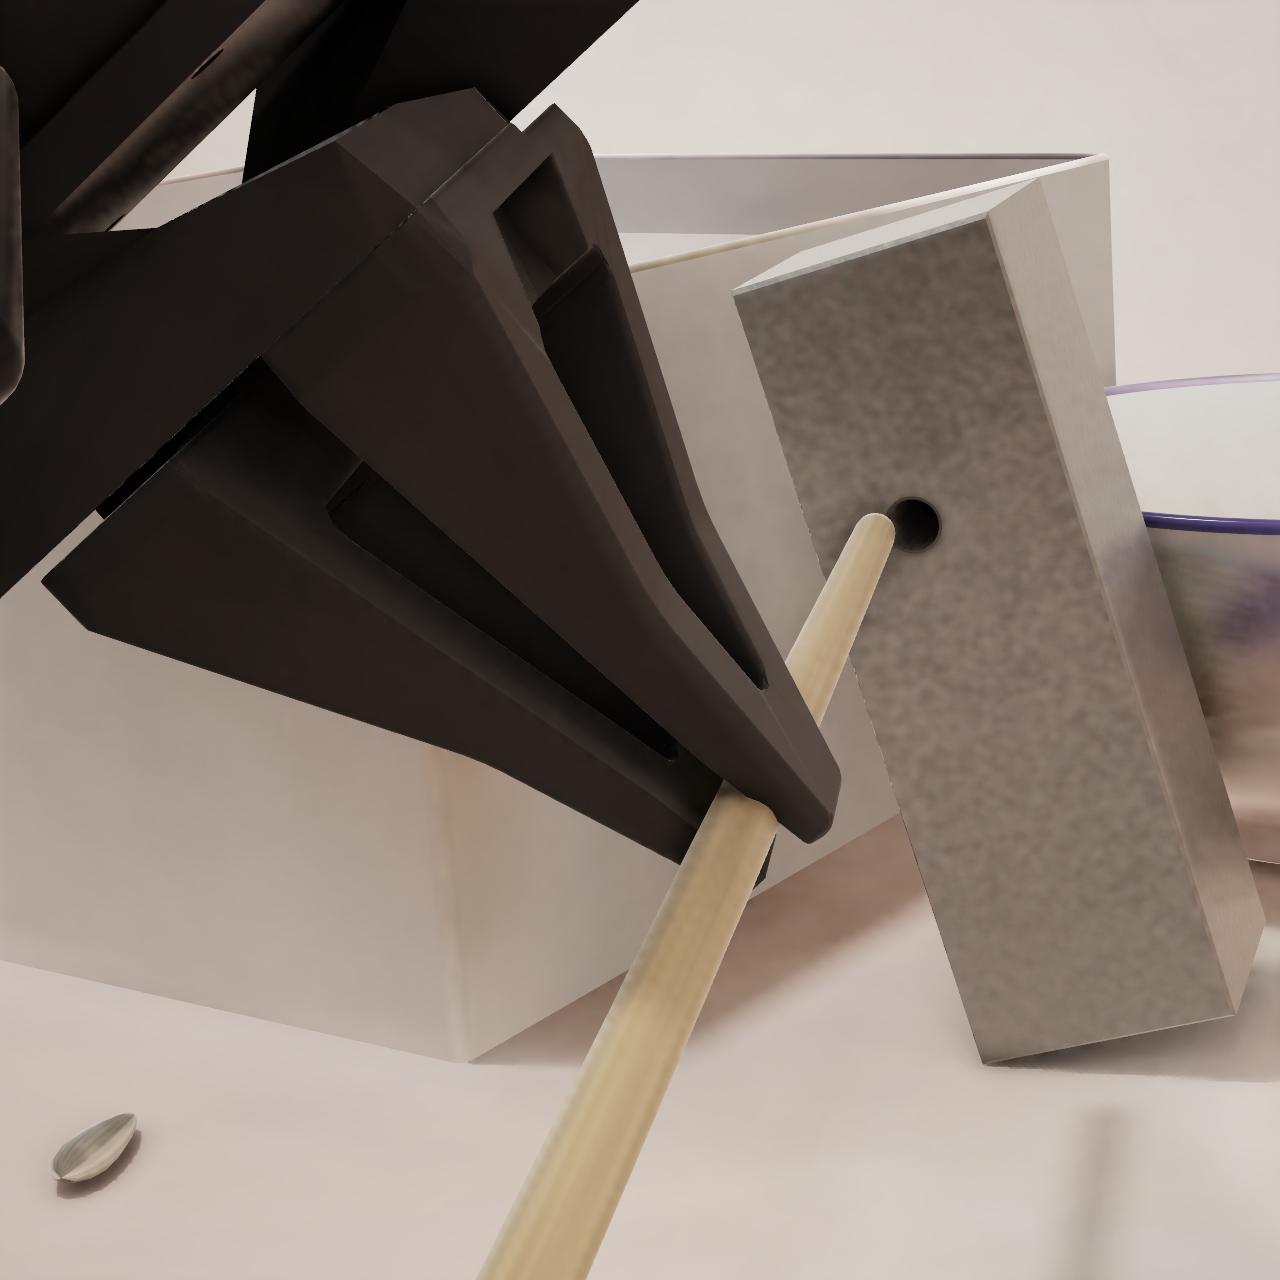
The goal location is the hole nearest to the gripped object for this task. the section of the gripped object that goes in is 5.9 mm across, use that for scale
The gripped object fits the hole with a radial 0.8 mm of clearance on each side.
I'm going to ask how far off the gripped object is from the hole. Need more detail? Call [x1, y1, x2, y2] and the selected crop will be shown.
[790, 440, 950, 600]
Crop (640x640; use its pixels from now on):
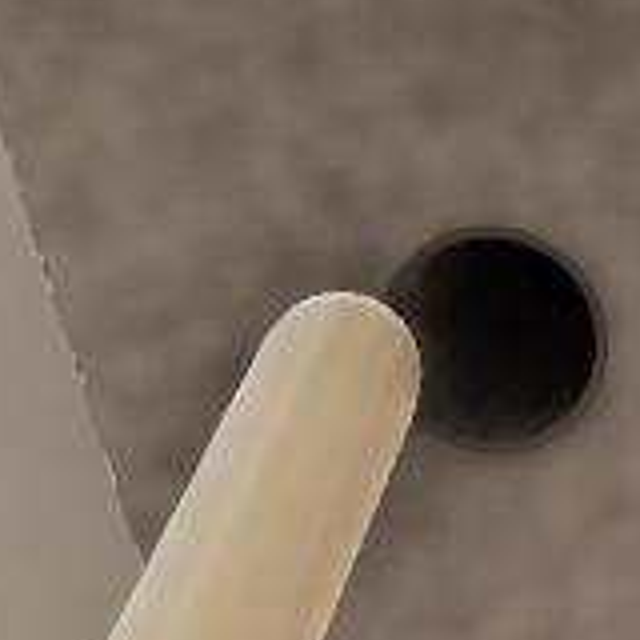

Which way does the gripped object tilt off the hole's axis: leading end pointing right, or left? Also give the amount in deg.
7° left

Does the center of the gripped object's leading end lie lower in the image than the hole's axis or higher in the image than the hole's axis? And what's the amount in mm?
2.0 mm higher

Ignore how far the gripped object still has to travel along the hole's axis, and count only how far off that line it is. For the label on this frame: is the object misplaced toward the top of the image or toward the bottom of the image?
Top

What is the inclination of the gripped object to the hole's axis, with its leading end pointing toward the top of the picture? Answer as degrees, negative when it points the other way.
1

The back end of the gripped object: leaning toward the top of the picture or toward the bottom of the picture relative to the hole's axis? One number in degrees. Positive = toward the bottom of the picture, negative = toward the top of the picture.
1
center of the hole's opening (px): (492, 340)
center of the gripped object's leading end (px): (345, 360)
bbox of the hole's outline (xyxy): [390, 237, 596, 442]
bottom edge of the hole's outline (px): (490, 442)
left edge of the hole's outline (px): (389, 332)
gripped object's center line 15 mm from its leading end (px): (291, 479)
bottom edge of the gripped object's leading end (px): (344, 437)
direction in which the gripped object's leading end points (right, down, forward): [0.20, -0.30, 0.93]
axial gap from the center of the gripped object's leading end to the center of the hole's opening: 12.1 mm
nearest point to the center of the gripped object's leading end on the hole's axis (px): (414, 421)
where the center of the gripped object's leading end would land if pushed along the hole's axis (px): (426, 281)
